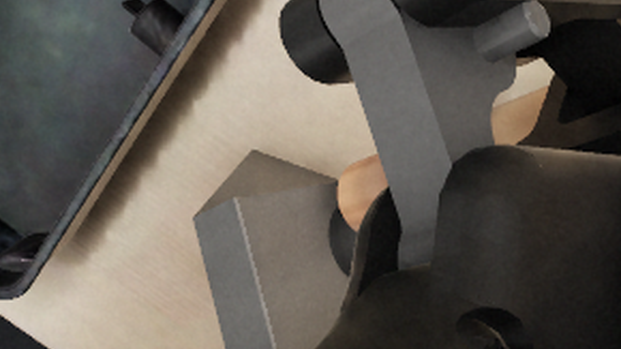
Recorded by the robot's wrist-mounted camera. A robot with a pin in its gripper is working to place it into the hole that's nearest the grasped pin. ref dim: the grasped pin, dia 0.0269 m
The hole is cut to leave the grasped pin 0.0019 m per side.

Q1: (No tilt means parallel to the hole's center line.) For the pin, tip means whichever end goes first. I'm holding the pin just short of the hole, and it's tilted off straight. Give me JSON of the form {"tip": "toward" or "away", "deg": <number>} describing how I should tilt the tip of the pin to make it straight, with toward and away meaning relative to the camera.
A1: {"tip": "toward", "deg": 4}

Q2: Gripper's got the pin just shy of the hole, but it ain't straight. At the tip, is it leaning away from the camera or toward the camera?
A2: Away

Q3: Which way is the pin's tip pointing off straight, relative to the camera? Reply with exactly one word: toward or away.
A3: away

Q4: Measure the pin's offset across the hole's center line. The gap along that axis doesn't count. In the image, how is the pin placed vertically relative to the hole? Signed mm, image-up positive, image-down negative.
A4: +13.1 mm

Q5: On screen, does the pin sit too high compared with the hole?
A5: Yes
